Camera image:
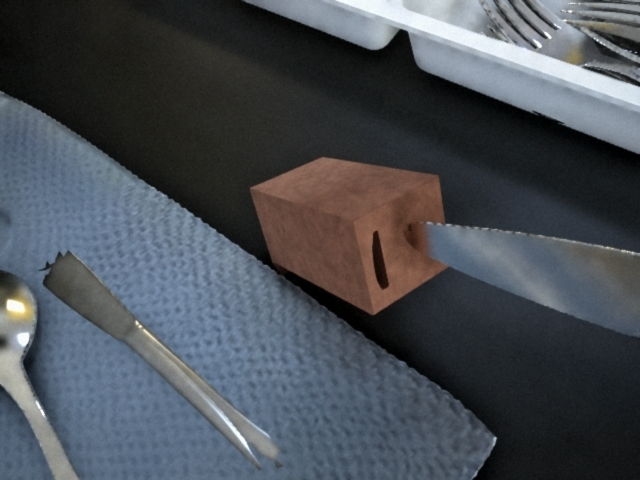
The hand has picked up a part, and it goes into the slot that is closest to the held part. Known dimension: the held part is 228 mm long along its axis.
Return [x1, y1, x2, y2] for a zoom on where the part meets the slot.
[290, 50, 630, 390]
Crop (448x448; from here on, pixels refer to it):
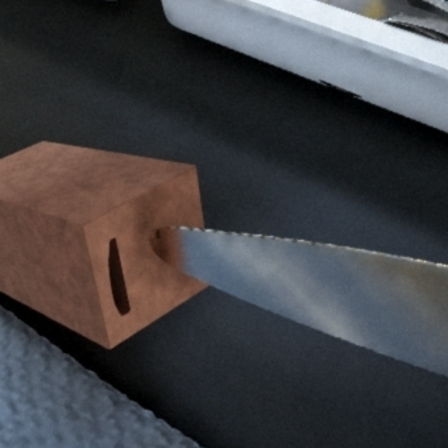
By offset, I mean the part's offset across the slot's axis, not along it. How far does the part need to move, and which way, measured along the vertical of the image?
10.0 mm toward the bottom
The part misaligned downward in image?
No
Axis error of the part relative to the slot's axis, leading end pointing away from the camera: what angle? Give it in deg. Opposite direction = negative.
1
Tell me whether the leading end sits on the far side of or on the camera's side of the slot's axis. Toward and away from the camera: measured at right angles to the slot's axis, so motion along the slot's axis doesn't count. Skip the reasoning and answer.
Far side
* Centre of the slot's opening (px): (116, 278)
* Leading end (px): (150, 240)
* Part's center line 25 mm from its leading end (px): (245, 269)
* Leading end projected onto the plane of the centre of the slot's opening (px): (138, 237)
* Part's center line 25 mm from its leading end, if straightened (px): (247, 270)
